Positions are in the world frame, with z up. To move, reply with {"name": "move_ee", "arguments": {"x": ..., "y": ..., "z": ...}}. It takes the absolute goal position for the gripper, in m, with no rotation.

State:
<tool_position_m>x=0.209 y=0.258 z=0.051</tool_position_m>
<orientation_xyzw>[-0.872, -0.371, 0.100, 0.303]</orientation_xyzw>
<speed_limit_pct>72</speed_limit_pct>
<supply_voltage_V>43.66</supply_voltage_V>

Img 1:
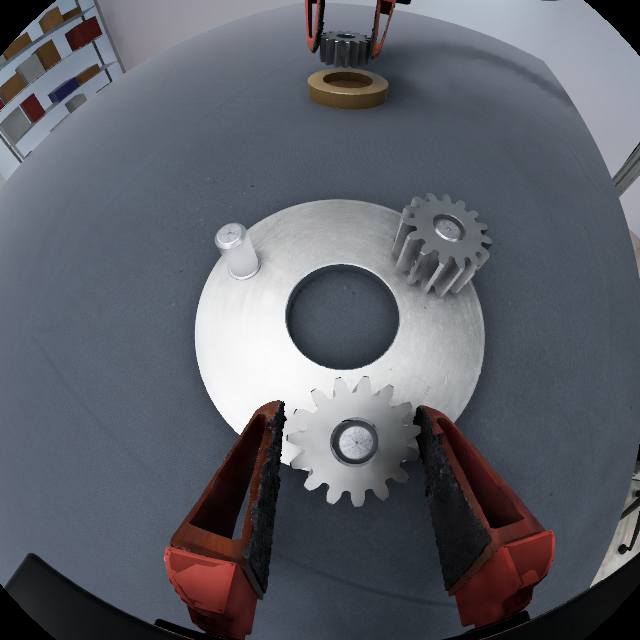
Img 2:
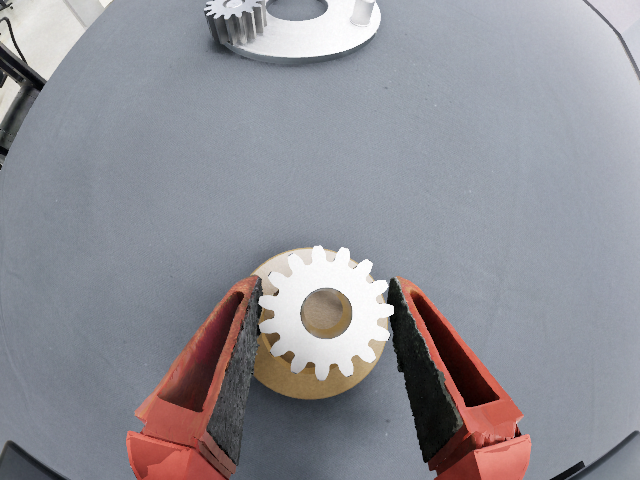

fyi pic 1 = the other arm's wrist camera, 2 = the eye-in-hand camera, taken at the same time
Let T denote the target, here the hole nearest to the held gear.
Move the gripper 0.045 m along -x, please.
{"name": "move_ee", "arguments": {"x": 0.164, "y": 0.258, "z": 0.051}}
